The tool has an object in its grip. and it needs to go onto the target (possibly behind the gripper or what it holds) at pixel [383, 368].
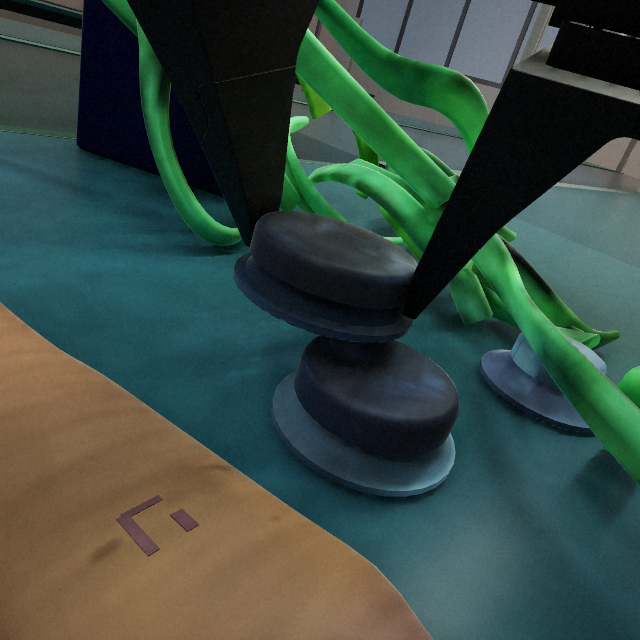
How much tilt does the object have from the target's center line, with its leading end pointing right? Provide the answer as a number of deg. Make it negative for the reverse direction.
-1

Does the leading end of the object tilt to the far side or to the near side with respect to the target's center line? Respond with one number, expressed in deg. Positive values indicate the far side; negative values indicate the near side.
-1

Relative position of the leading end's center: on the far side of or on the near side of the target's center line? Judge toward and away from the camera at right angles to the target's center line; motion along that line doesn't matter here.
far side

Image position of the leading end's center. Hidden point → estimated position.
[323, 295]

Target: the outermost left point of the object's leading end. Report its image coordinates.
[237, 265]

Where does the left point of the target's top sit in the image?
[308, 342]

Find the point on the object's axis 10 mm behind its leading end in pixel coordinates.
[332, 266]

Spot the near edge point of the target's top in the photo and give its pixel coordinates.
[376, 413]

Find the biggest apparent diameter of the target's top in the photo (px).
162

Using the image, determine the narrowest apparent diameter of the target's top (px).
77

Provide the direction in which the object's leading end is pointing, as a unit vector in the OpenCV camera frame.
[-0.29, 0.87, 0.41]

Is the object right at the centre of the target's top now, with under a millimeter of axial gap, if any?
no

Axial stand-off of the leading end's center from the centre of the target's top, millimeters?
8.7 mm

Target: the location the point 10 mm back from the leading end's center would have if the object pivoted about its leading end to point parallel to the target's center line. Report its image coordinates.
[331, 266]

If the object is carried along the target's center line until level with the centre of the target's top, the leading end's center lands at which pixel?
[315, 320]
